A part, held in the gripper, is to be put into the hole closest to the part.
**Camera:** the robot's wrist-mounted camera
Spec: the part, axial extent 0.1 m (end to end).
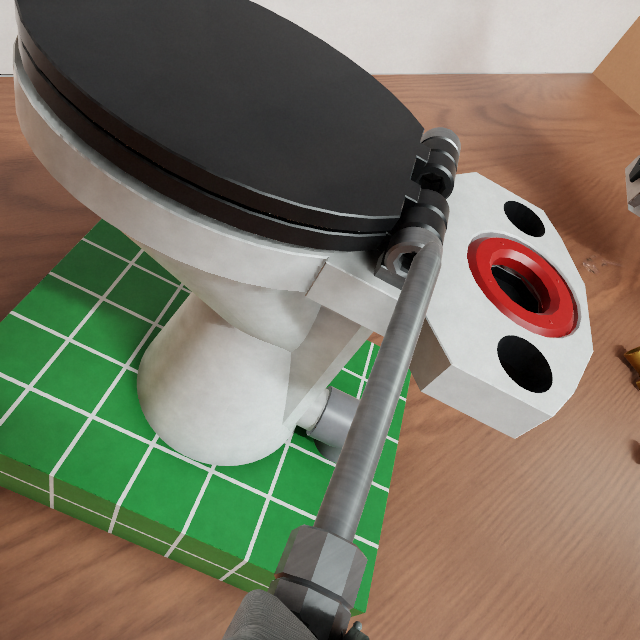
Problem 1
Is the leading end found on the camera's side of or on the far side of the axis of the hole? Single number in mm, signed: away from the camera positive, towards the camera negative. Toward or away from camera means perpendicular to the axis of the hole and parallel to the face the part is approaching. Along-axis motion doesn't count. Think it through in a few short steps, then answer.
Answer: Leading end at (433, 244), hole at (430, 185)
Gap along the axis ≈ 38.3 mm
Pushed straight in, it lands at (450, 157)
Its miss has a component of 31.3 px towards the camera
Scale that way ≈ 3.36 px/mm
Offset = 31.3 / 3.36 = 9.3 mm
Answer: -9.3
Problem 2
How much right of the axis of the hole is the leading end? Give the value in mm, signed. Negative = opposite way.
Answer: 3.9
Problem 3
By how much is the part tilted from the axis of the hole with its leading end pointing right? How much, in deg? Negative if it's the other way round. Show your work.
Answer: Leading end at (433, 244)
50 mm back along its center line: (362, 448)
If it were straight, that would be at (393, 445)
The difference has a component of 29.7 px left
At about 6.58 px/mm, that's 29.7 / 6.58 = 4.5 mm
Its rear end leans asin(4.5 / 50) = 5° that way, so its leading end points right
Answer: 5
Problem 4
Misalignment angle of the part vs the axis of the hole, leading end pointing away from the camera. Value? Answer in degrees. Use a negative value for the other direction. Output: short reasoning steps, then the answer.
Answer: If it were straight, the part would be seen about 37° from end-on
It's seen about 42° from end-on
Its rear end leans 42 - 37 = 5° away from the camera, so its leading end points towards the camera
Answer: -5
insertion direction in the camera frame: [0.27, -0.70, 0.66]
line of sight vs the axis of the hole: 31°
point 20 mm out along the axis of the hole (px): (420, 227)
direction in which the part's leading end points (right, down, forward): [0.35, -0.73, 0.58]
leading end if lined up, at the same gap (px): (409, 273)
